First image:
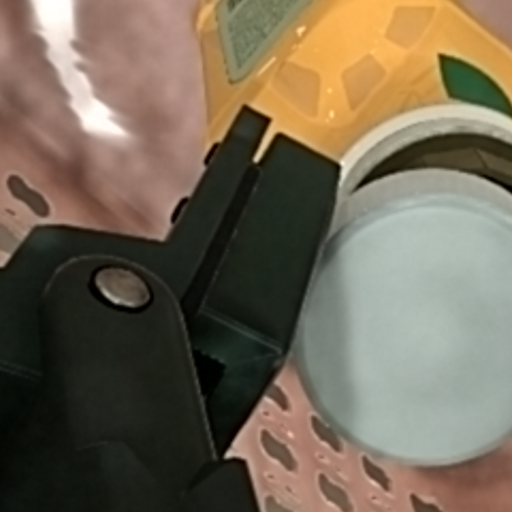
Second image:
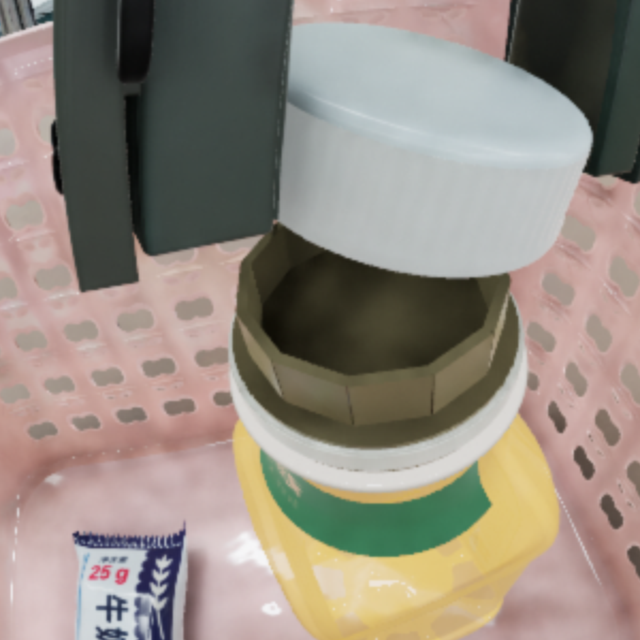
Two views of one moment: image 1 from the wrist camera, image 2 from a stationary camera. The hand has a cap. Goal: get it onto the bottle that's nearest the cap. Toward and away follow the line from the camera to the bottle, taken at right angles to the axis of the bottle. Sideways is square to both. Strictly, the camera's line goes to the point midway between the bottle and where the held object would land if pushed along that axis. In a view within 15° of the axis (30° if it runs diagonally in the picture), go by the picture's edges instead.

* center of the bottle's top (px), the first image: (463, 267)
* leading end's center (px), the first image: (429, 301)
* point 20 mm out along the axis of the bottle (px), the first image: (501, 336)
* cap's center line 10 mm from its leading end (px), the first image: (432, 326)
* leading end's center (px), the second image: (402, 171)
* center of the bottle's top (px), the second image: (370, 271)
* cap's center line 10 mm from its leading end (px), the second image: (424, 93)
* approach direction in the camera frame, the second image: [-0.01, 0.78, 0.63]
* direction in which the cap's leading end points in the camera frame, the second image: [-0.25, 0.81, 0.54]
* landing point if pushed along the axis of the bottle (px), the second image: (403, 235)
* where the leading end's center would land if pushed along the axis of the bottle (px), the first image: (414, 268)
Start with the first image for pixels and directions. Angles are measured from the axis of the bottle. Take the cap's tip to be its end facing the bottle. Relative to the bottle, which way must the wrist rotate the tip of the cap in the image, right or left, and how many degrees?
Left, 4.9 degrees
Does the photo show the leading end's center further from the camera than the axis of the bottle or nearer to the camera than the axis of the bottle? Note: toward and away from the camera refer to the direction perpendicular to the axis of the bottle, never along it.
nearer
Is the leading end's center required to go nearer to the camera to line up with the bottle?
no
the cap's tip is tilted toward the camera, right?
no
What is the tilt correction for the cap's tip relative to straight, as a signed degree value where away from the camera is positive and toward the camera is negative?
-14.2°
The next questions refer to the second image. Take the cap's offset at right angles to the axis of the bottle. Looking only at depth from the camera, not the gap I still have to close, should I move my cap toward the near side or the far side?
Toward the near side.
